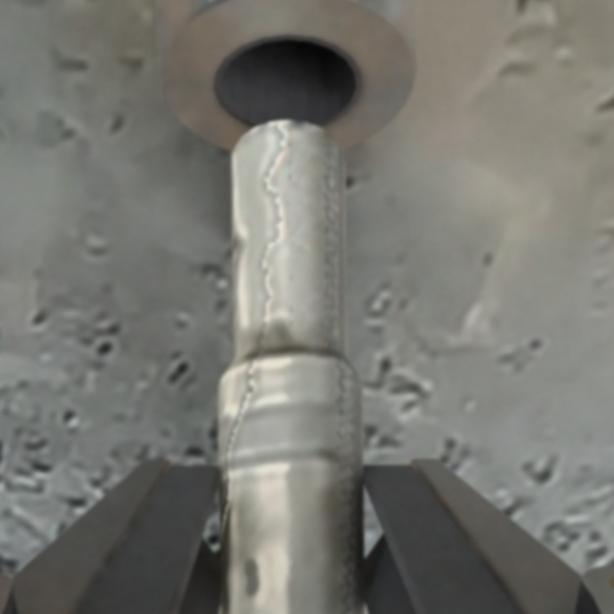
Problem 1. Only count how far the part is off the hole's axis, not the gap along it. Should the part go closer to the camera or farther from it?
Closer
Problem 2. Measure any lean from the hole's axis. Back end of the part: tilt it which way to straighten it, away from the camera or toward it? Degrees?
Away from the camera, 6°
